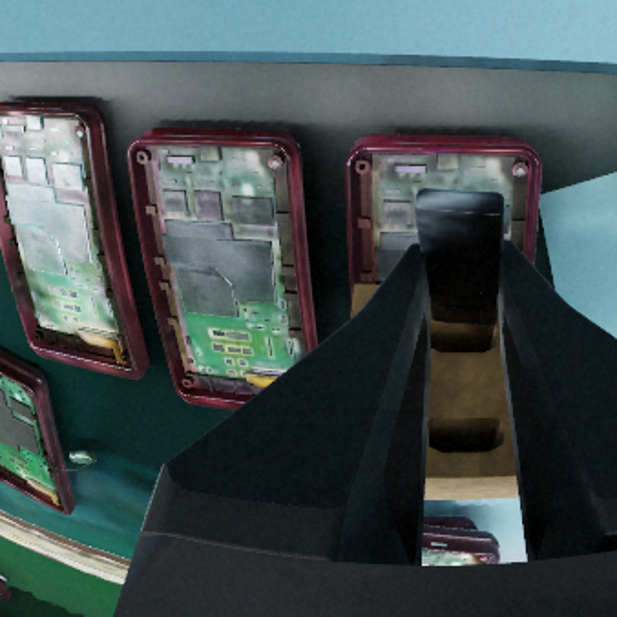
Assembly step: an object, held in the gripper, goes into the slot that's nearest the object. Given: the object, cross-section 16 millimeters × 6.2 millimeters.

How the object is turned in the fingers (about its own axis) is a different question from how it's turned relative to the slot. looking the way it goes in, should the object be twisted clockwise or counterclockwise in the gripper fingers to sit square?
counterclockwise
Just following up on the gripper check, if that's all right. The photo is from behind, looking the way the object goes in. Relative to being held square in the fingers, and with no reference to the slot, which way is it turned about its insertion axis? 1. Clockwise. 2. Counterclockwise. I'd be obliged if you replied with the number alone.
1
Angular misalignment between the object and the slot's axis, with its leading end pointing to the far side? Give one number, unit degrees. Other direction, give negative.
+1
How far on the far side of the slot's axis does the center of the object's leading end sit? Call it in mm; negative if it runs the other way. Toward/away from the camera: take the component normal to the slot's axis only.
-0.4
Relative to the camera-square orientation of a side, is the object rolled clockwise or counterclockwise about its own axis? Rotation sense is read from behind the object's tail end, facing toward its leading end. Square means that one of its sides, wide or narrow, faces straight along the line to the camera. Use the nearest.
Clockwise
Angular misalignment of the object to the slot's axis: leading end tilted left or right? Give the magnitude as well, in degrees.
Right, 4°
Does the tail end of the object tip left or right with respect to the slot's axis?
Left
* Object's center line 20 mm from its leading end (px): (463, 274)
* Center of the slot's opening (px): (462, 337)
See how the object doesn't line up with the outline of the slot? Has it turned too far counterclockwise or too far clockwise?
clockwise
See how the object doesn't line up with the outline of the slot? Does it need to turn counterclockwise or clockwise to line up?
counterclockwise
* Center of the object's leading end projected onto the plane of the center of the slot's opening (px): (462, 339)
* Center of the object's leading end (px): (465, 316)
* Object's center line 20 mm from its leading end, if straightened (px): (469, 273)
